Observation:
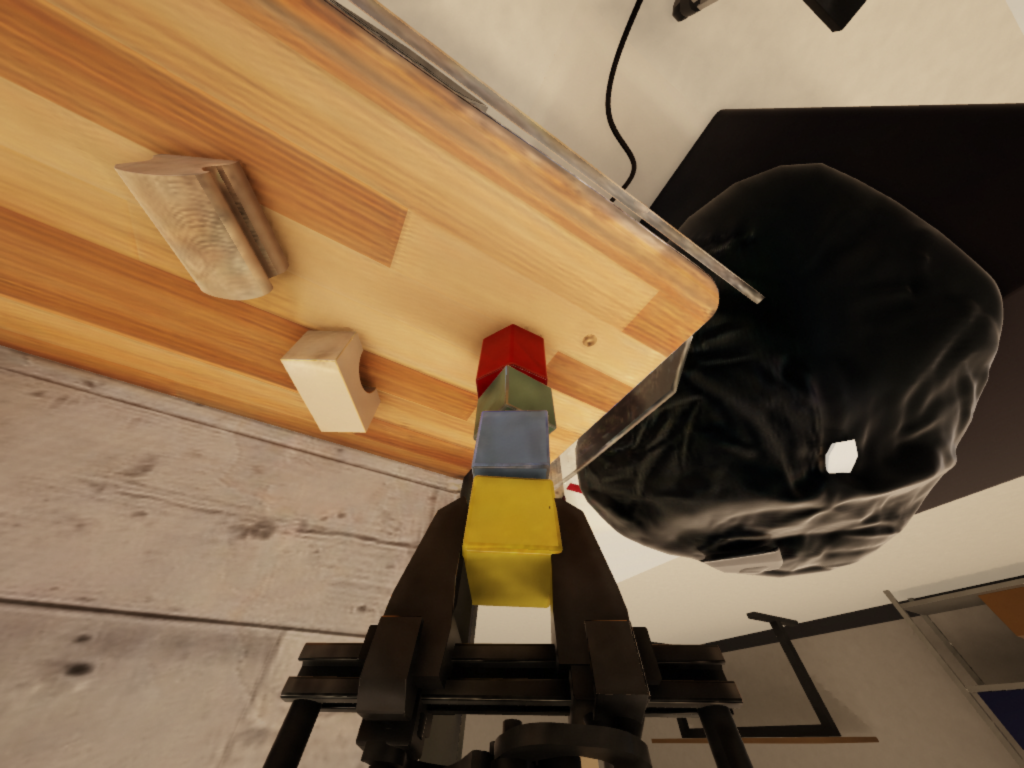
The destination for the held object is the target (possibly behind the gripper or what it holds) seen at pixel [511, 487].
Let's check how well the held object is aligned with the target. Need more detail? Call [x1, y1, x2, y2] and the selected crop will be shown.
[420, 450, 630, 660]
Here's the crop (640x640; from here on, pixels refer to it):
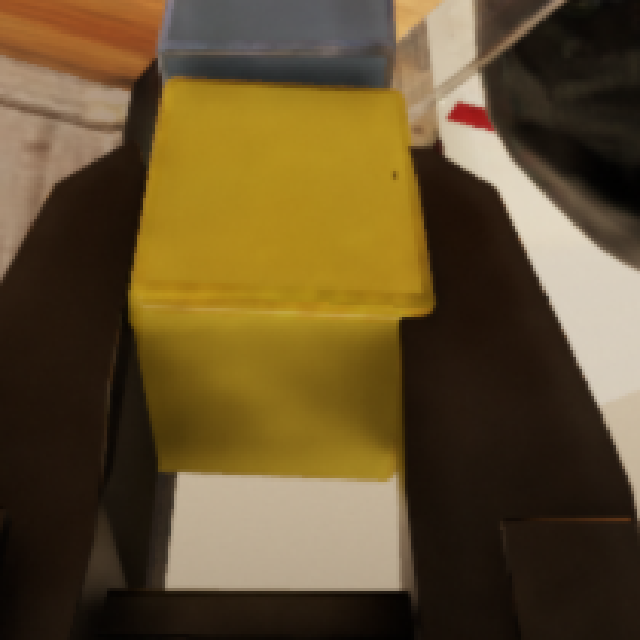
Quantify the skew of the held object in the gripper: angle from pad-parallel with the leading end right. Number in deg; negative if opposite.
-2
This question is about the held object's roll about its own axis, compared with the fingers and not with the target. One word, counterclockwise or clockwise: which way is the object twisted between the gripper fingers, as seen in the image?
clockwise
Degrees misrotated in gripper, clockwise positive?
+8°
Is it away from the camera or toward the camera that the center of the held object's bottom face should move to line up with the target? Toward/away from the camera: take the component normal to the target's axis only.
Toward
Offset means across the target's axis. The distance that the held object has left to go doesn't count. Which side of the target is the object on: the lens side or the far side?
the far side
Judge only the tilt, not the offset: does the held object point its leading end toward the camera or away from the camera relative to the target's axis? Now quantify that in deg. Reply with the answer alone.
Away, 14°
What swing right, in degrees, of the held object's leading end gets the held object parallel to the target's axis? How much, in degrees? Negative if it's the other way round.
0
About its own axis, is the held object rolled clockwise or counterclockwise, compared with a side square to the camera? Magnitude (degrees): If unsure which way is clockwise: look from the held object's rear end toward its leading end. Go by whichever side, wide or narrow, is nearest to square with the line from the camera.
Clockwise, 5°
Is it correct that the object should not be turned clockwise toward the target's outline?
Yes
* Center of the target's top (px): [278, 115]
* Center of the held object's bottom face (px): [276, 164]
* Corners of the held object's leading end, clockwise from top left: [164, 70], [406, 83], [375, 248], [159, 237]
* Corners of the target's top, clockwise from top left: [153, 51], [399, 48], [384, 170], [174, 172]
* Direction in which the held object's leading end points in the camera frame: [-0.01, -0.46, 0.89]
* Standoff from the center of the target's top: 5.6 mm
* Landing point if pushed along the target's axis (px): [276, 123]
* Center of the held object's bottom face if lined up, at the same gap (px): [278, 156]
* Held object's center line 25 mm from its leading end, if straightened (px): [277, 386]
